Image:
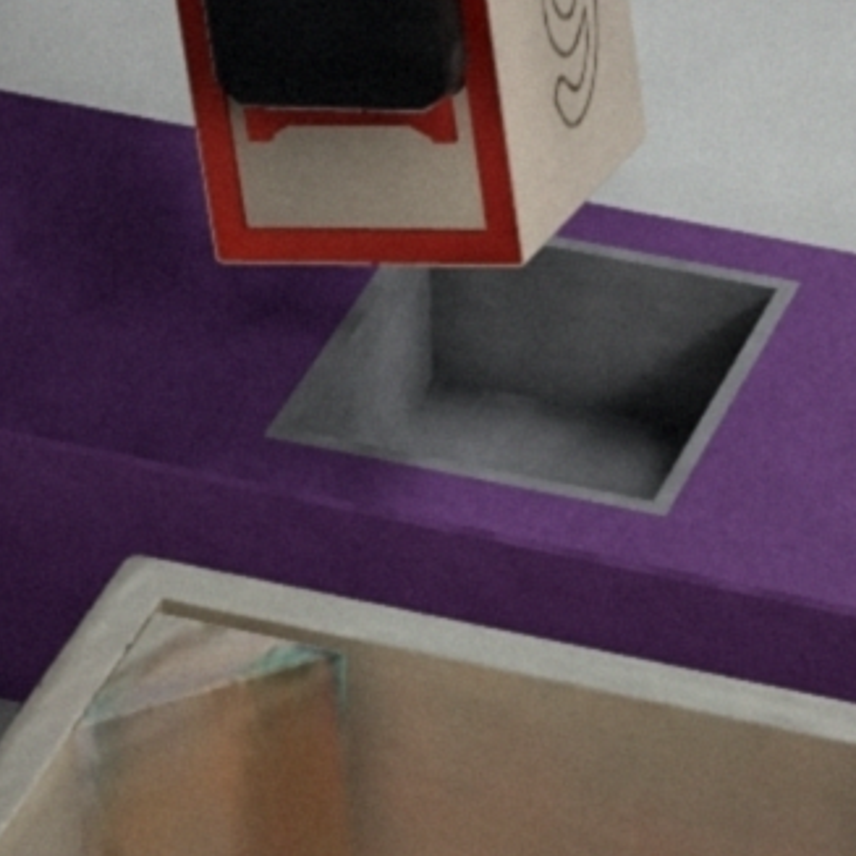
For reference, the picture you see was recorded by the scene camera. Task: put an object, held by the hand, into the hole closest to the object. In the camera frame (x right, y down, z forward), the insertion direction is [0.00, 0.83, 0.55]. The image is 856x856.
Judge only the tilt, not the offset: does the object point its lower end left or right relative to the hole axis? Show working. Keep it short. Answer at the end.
Lower end at (435, 200)
10 mm back along its center line: (419, 94)
If it were straight, that would be at (433, 104)
The difference has a component of 14.4 px left
At about 11.46 px/mm, that's 14.4 / 11.46 = 1.3 mm
Its tail end leans asin(1.3 / 10) = 7° that way, so its lower end points right
=> Right
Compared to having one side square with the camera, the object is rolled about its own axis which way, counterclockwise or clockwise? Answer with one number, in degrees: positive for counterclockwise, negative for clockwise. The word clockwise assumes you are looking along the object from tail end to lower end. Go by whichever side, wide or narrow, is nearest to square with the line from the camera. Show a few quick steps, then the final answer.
Across its lower end, its midline runs from (286, 198) to (587, 202)
Square to the camera, that would run from (272, 225) to (597, 175)
So it's rolled about 25° clockwise
=> -25
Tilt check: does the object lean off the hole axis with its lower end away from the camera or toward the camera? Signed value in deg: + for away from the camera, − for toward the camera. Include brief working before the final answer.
If it were straight, the object would be seen about 57° from end-on
It's seen about 70° from end-on
Its tail end leans 70 - 57 = 13° away from the camera, so its lower end points toward the camera
=> -13
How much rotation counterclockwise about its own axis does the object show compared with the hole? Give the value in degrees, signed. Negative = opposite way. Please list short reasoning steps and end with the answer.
Across its lower end, its midline runs from (286, 198) to (587, 202)
Matched to the hole, that would run from (285, 199) to (588, 201)
So it's rolled about 1° clockwise
=> -1
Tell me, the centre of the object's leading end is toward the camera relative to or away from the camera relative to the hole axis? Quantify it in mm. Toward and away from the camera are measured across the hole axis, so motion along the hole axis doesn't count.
Toward, 1.6 mm
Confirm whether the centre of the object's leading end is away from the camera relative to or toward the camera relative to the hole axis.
Toward
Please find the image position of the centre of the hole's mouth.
(537, 357)
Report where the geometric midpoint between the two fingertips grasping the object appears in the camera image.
(420, 30)
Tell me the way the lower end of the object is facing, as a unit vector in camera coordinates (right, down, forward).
[0.13, 0.92, 0.36]
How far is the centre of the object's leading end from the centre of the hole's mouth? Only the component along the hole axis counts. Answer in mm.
18.0 mm
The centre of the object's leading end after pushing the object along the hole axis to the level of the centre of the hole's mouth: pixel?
(438, 368)
